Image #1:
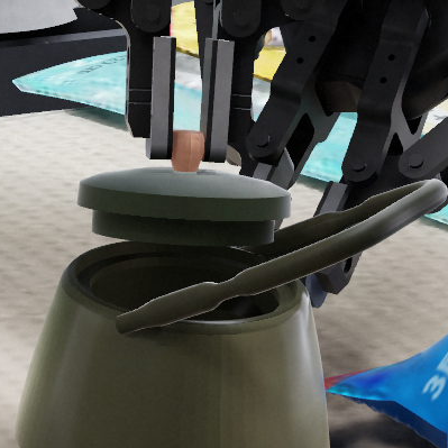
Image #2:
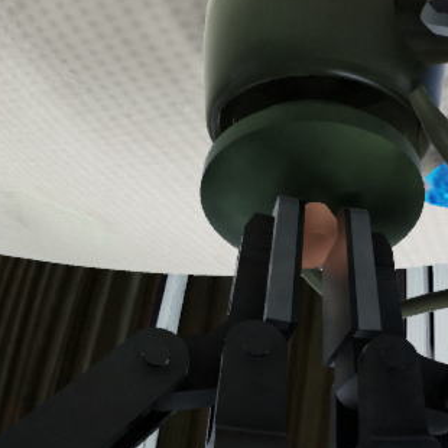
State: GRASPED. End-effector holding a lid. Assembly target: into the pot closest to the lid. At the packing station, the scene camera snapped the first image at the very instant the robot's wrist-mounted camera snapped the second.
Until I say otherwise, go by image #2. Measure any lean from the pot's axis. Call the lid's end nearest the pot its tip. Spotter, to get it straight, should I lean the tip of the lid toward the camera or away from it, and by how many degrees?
Toward the camera, 14°
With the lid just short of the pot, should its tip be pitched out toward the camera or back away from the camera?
Out toward the camera
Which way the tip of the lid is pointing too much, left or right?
It points too much to the left.
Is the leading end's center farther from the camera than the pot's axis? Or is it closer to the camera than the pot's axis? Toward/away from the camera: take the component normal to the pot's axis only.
closer
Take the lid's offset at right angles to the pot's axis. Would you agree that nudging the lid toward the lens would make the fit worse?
Yes
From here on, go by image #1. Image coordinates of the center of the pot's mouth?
[186, 279]
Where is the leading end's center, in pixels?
[182, 235]
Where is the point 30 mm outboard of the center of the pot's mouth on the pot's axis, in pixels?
[194, 187]
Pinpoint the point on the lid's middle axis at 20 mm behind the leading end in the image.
[186, 170]
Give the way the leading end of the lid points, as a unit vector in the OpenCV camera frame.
[-0.06, 0.99, 0.13]
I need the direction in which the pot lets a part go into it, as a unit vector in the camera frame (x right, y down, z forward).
[-0.08, 0.93, 0.37]
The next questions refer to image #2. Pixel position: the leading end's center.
[312, 171]
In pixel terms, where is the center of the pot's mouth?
[318, 145]
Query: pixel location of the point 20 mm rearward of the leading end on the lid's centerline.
[311, 221]
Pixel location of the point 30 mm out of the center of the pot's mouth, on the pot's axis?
[312, 227]
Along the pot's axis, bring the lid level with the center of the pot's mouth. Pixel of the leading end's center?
[315, 138]
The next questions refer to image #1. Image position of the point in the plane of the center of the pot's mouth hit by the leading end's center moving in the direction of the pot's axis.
[179, 274]
